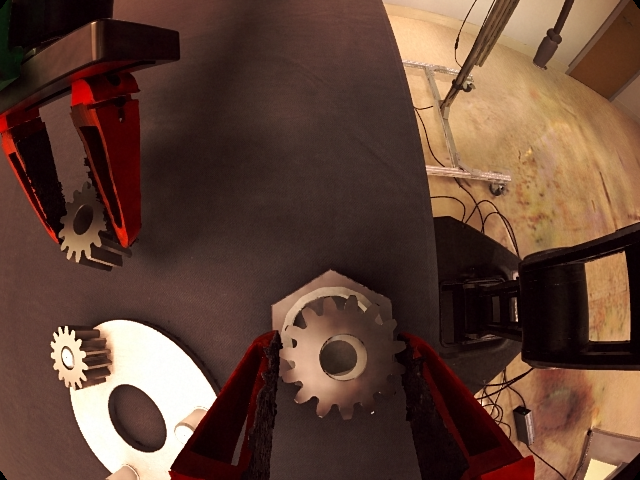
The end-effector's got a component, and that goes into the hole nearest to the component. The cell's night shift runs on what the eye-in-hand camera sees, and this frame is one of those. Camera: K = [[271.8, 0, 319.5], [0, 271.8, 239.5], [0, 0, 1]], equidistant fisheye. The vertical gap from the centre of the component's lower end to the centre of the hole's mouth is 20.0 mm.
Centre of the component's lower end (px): x=338, y=358
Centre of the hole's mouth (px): x=333, y=338
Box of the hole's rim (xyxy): [288, 294, 377, 381]
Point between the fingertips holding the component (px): x=340, y=348
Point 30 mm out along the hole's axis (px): x=339, y=346
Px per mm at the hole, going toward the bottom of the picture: 2.0
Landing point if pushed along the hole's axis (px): x=334, y=351
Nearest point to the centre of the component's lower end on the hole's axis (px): x=337, y=343

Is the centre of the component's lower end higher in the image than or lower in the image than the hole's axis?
Lower

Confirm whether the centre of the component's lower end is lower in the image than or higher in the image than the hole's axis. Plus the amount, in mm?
Lower, 6.4 mm

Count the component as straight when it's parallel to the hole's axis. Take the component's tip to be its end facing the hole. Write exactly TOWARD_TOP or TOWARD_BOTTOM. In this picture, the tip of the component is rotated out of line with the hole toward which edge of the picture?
TOWARD_BOTTOM

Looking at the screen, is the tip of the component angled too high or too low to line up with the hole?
Too low

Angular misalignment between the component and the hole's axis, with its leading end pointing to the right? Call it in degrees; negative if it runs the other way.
1
